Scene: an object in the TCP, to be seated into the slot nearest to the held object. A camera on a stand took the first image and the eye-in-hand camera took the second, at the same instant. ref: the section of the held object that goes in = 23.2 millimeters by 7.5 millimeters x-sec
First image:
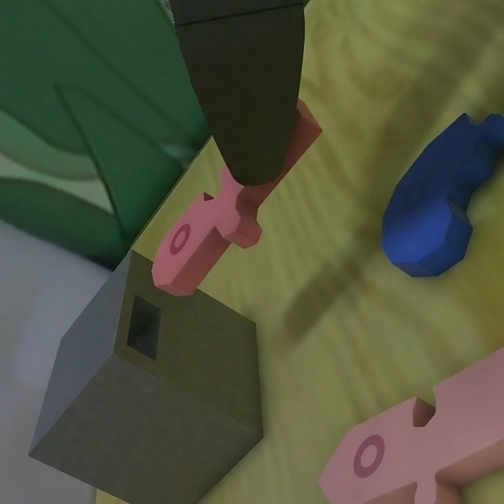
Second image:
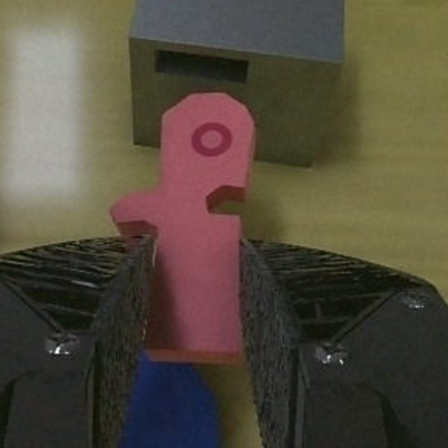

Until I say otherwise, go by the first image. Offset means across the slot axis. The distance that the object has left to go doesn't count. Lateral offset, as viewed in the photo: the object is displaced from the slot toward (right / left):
Left
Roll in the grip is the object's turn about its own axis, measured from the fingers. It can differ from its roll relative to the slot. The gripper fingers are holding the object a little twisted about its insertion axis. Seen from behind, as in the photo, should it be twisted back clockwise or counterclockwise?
Clockwise
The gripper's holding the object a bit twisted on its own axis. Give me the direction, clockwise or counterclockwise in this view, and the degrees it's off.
Counterclockwise, 8°
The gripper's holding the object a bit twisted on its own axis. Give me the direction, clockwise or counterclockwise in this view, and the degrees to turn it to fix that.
Clockwise, 8°
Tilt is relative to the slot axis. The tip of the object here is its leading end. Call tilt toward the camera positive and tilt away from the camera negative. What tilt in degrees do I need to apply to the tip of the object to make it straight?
-3°
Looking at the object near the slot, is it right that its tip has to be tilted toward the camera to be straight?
No
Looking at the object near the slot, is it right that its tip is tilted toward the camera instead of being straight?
Yes
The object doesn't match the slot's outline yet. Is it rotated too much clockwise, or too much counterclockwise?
It's rotated too much counterclockwise.
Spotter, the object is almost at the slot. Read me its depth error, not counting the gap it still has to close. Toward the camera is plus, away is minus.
-2.9 mm
